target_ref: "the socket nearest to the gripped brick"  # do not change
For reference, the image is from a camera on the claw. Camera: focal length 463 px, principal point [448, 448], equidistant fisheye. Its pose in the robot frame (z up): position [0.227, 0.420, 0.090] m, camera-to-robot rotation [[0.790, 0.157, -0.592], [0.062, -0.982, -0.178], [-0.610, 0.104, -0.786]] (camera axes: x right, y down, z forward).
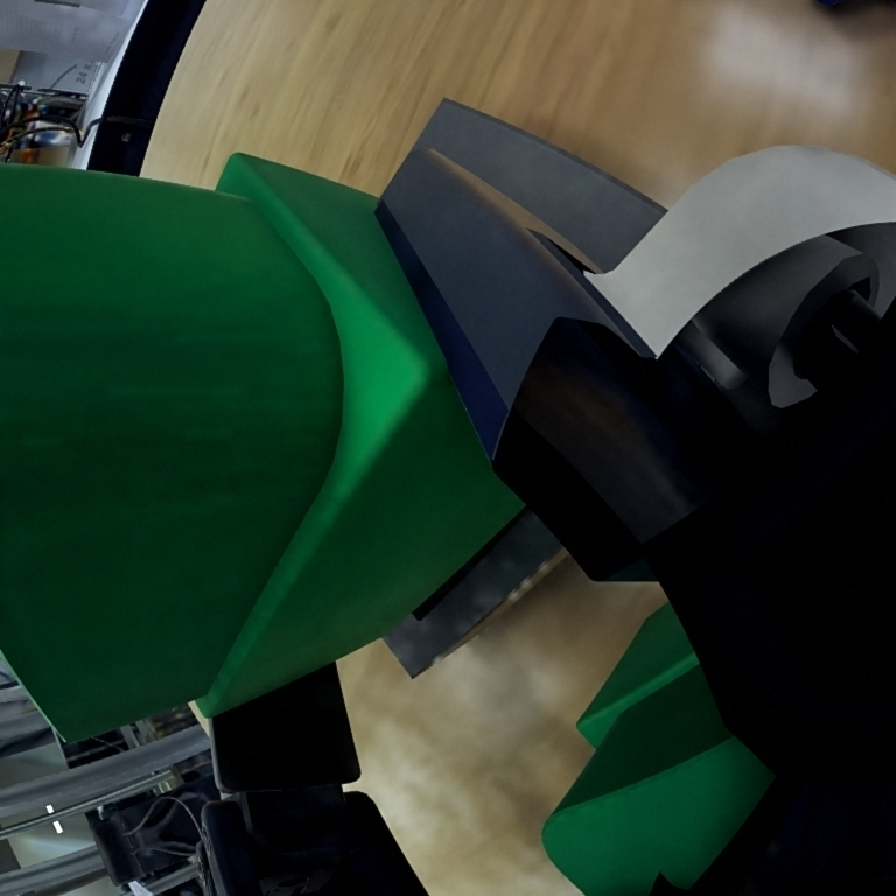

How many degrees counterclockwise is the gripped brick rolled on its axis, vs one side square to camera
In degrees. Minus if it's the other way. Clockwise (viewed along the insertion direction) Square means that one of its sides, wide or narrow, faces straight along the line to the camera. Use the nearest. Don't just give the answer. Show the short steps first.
Across its leading end, its midline runs from [371, 396] to [484, 546]
Square to the camera, that would run from [404, 367] to [442, 563]
So it's rolled about 33° counterclockwise
Final answer: 33

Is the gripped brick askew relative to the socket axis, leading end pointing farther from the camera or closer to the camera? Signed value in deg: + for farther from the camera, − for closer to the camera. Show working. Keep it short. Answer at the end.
If it were straight, the gripped brick would be seen about 42° from end-on
It's seen about 41° from end-on
Its rear end leans 42 - 41 = 1° closer to the camera, so its leading end points farther from the camera
Final answer: 1

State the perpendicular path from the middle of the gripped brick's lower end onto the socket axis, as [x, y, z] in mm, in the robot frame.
[-2.3, 0.0, 0.0]

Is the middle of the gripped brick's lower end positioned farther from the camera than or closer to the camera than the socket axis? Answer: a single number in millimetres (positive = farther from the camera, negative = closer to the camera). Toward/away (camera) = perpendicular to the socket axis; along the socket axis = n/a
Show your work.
Leading end at [423, 465], socket at [451, 455]
Gap along the axis ≈ 10.2 mm
Pushed straight in, it lands at [461, 457]
Its miss has a component of 9.9 px closer to the camera
Scale that way ≈ 4.6 px/mm
Offset = 9.9 / 4.6 = 2.2 mm
Final answer: -2.2

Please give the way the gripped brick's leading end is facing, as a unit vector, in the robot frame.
[0.00, -0.01, -1.00]

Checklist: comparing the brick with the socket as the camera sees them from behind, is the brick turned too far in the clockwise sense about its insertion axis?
Yes

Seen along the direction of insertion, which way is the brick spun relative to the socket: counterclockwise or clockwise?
It's spun clockwise.

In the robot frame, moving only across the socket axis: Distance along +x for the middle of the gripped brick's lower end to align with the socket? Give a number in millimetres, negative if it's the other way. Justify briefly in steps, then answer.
Move down in the image ≈ -0.8 mm, along [0.32, -0.95, 0.00]
Move farther from the camera ≈ 2.1 mm, along [-0.95, -0.32, 0.00]
x: -0.8 × 0.32 + 2.1 × -0.95 = -2.3 mm
Final answer: -2.3

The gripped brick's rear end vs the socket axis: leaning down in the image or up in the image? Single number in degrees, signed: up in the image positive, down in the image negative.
0

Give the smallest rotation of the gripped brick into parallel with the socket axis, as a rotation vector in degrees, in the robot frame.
[0, 0, 0]

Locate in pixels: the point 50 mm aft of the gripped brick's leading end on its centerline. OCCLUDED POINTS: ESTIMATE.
[71, 531]

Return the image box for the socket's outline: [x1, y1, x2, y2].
[333, 246, 646, 622]

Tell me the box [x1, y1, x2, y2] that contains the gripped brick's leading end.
[303, 237, 641, 636]

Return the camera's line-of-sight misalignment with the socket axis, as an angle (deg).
38 deg

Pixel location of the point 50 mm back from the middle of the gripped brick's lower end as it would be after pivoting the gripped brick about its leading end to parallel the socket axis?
[72, 535]

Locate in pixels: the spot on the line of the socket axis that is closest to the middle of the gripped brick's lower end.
[412, 463]
